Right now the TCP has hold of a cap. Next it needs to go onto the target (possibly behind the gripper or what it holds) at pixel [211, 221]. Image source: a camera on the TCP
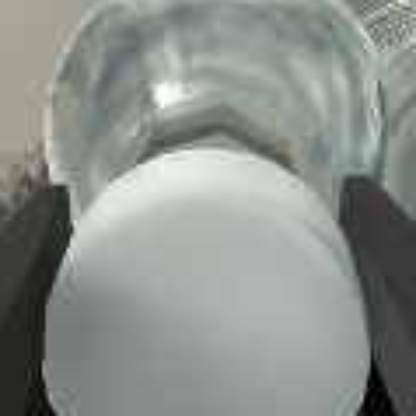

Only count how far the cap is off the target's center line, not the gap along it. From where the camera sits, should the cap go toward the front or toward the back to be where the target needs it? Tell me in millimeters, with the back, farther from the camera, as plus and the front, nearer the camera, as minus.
-1.5 mm
